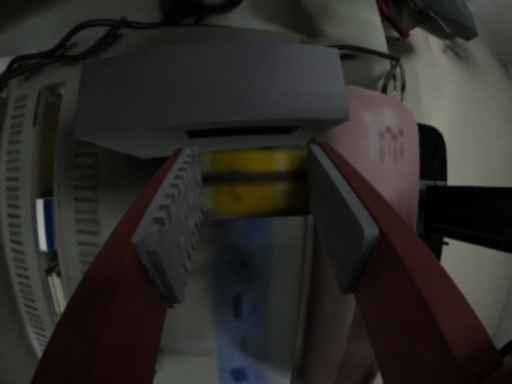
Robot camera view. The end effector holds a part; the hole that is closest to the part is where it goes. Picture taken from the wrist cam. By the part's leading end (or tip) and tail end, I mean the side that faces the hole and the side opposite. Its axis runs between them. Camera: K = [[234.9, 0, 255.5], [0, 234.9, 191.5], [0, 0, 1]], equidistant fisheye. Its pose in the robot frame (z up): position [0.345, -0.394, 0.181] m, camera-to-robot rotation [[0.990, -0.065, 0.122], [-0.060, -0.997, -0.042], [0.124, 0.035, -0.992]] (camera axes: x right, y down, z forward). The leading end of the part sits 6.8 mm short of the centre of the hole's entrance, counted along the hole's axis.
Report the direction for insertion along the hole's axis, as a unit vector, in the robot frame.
[0.00, 1.00, 0.00]

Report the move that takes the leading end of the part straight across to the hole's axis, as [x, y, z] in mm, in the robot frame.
[-3.3, 0.0, -0.4]

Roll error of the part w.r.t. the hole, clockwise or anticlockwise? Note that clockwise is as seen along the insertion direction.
anticlockwise

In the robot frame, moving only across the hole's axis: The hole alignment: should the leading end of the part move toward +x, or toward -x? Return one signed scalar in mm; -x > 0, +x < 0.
3.3

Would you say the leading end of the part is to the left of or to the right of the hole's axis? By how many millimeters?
right, 3.3 mm

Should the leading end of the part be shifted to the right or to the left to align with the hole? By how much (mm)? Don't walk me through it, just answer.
left, 3.3 mm

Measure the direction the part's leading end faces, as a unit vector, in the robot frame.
[0.00, 1.00, -0.07]

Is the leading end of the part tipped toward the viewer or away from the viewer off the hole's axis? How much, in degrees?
away, 4 deg

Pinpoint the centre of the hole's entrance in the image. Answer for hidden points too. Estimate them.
x=241, y=131

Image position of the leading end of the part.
x=252, y=150

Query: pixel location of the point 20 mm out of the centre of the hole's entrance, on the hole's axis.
x=245, y=190

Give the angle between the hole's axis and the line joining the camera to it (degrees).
78 deg

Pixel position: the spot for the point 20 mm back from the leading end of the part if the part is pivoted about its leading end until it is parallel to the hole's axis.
x=256, y=209

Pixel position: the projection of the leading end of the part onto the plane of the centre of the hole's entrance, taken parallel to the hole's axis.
x=251, y=130
